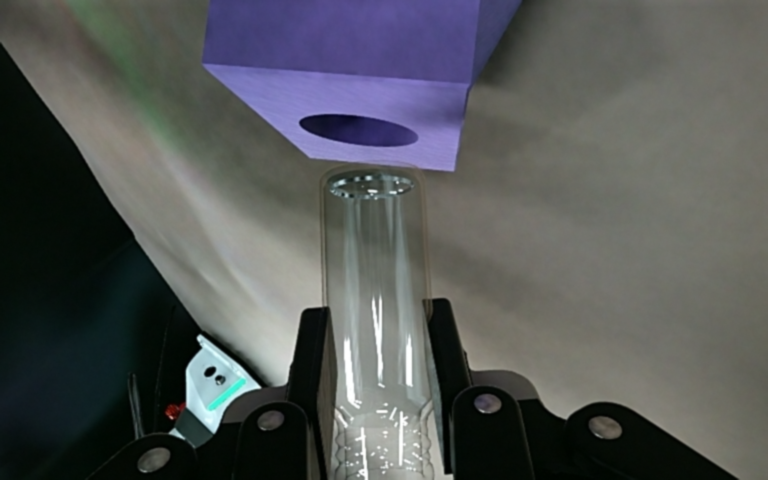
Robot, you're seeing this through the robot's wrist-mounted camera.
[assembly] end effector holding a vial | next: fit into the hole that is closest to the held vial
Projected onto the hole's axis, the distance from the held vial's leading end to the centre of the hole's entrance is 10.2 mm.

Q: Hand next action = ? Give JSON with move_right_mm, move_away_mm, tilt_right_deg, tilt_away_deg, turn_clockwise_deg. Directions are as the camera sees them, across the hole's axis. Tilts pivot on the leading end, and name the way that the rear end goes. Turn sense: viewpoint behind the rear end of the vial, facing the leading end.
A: {"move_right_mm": -4.4, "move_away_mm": 1.8, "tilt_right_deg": -9, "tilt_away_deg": 6, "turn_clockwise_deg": 0}
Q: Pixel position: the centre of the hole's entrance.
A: [359, 132]
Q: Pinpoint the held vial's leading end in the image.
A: [371, 172]
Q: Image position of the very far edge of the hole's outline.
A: [358, 145]
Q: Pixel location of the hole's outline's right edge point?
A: [418, 139]
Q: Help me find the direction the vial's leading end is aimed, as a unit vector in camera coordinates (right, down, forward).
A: [-0.04, -0.99, 0.13]
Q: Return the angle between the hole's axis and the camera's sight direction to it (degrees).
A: 76°
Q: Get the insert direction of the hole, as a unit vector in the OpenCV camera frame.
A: [0.11, -0.99, 0.04]
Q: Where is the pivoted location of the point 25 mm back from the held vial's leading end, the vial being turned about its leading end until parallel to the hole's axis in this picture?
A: [360, 270]
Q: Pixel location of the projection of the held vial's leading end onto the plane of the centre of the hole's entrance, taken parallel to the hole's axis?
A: [376, 132]
